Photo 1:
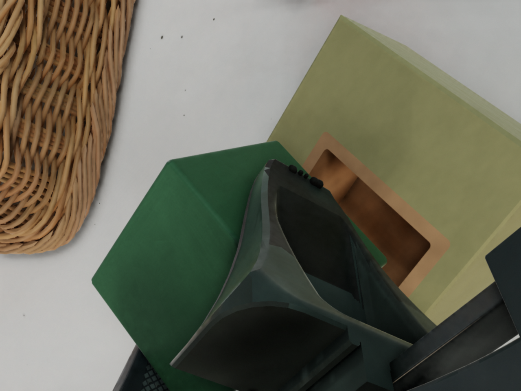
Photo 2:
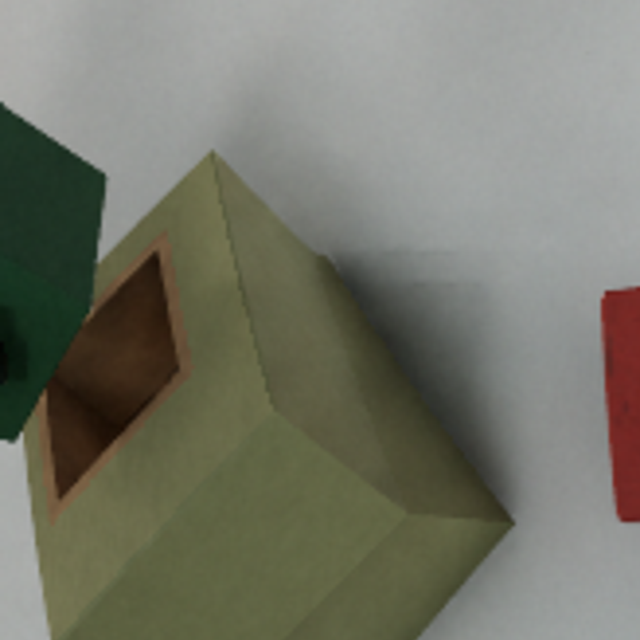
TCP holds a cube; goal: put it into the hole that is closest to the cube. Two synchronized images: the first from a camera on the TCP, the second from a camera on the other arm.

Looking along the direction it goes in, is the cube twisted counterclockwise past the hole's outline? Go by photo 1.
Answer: No.
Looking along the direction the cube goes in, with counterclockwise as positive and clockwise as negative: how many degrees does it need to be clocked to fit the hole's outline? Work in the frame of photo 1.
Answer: 10°
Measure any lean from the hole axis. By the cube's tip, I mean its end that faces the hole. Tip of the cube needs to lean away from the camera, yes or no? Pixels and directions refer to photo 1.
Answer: No
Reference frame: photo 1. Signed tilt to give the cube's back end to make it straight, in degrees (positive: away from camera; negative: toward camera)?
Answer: +7°
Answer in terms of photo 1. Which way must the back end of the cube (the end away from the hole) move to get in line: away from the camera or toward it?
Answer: Away from the camera
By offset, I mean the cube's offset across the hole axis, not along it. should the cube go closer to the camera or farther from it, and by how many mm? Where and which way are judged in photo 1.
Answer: closer to the camera, 3.8 mm
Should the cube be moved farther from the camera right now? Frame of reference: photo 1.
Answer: No
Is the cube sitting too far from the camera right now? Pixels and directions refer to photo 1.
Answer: Yes
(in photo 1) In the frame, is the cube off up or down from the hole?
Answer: up
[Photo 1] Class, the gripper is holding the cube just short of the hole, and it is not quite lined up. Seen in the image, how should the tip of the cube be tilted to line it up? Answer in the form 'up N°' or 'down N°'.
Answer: down 14°
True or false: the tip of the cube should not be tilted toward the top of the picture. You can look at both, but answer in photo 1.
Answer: True
